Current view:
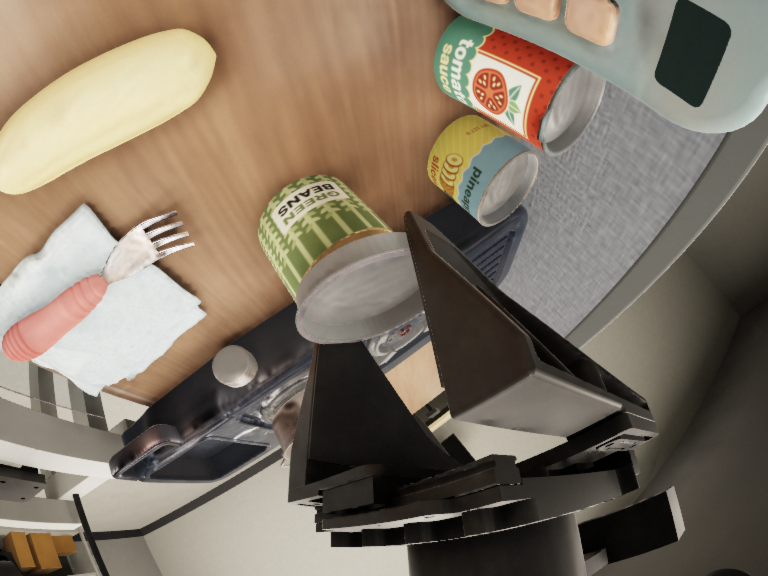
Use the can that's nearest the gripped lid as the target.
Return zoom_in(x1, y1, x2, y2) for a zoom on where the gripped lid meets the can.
zoom_in(100, 0, 490, 390)
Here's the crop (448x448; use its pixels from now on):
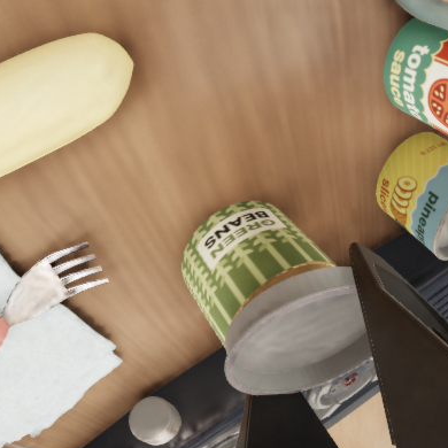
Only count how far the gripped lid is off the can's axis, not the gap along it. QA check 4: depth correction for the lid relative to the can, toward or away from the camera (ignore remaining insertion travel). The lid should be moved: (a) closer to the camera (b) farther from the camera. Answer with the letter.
b
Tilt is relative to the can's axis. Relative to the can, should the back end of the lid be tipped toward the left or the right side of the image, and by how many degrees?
Toward the right side, 14 degrees
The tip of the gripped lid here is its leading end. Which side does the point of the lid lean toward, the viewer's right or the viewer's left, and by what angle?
The viewer's right, 14°
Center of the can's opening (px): [289, 317]
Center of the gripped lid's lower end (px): [307, 324]
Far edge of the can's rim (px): [308, 340]
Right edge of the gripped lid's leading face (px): [383, 286]
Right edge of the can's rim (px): [341, 276]
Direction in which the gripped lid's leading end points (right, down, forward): [-0.36, -0.81, 0.46]
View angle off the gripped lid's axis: 60°
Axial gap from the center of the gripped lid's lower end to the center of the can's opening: 0.0261 m
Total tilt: 14°
